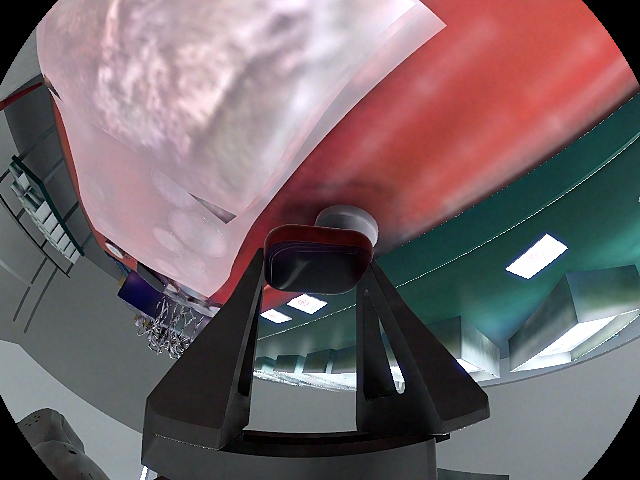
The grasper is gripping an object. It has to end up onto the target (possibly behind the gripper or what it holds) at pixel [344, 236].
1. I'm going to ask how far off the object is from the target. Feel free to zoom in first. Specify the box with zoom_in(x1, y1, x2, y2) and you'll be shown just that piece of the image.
zoom_in(190, 120, 400, 330)
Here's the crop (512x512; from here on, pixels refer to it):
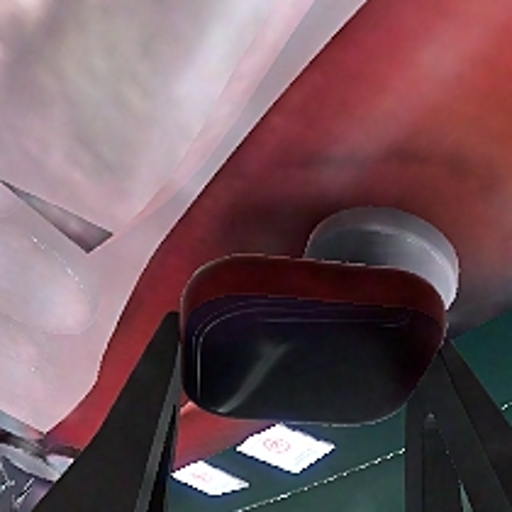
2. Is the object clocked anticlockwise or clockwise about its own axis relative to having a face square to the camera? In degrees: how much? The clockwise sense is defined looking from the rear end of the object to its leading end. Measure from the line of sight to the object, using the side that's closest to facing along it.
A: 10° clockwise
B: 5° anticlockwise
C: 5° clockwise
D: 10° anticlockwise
A
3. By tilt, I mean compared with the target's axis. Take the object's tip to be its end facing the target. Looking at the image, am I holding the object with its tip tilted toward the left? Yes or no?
Yes
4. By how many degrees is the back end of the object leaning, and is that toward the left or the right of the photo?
15°, toward the right.
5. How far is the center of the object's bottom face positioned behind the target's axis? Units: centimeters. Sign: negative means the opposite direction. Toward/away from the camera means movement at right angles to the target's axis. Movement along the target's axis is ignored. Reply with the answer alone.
+0.17
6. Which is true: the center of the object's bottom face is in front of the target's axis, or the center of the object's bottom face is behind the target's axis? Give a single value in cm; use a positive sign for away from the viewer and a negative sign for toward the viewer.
+0.17
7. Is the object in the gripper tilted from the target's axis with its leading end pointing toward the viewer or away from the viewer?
Away
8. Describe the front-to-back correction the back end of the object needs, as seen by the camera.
Leaning away from the camera
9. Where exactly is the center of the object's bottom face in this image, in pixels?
(305, 322)
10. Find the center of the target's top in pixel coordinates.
(377, 284)
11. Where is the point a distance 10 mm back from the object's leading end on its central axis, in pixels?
(306, 369)
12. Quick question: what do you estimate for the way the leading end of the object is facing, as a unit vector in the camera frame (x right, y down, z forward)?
[-0.04, -0.77, 0.64]
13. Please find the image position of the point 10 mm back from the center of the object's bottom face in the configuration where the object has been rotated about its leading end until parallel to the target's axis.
(291, 368)
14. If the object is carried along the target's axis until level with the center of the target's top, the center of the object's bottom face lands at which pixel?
(319, 274)
